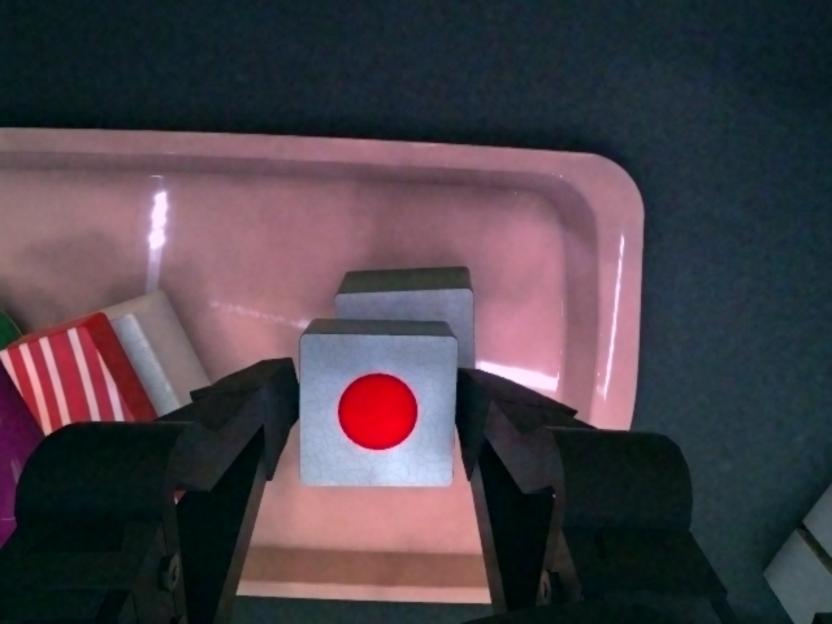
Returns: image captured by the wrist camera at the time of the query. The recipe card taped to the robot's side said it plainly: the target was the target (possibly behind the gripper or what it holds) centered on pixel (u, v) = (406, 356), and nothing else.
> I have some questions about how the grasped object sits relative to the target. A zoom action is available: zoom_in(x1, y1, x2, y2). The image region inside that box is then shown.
zoom_in(210, 180, 560, 530)
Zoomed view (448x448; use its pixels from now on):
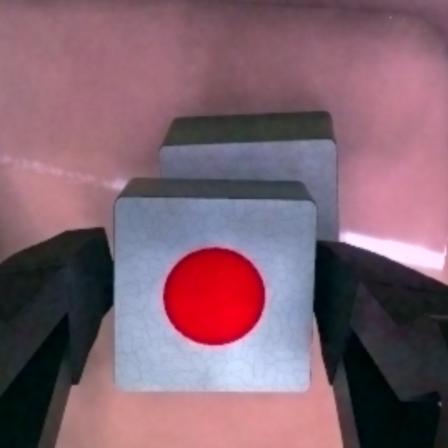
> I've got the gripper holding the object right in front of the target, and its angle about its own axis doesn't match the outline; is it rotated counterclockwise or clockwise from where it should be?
It's rotated 5° clockwise from where it should be.
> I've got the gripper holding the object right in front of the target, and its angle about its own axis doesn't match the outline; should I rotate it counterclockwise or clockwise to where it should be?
Rotate it 5° counterclockwise.
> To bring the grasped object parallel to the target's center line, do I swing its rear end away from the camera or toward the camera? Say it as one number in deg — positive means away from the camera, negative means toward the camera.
12
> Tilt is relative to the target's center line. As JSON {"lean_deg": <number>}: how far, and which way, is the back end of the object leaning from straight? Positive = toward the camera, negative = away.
{"lean_deg": 12}
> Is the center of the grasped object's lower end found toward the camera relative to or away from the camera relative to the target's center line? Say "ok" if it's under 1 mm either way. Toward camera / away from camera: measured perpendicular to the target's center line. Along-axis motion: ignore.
Away
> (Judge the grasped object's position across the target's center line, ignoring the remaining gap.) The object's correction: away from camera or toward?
Toward the camera.
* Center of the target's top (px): (251,225)
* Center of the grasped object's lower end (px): (215,265)
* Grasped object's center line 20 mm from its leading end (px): (214,295)
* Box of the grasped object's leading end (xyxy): [126, 176, 306, 351]
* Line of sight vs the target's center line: 24°
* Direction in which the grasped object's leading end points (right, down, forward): [-0.05, -0.15, 0.99]
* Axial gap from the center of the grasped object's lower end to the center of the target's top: 5.1 mm
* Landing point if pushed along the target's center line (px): (217,255)
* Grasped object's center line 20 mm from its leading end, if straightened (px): (206,314)
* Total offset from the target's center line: 10.1 mm
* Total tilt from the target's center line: 12°
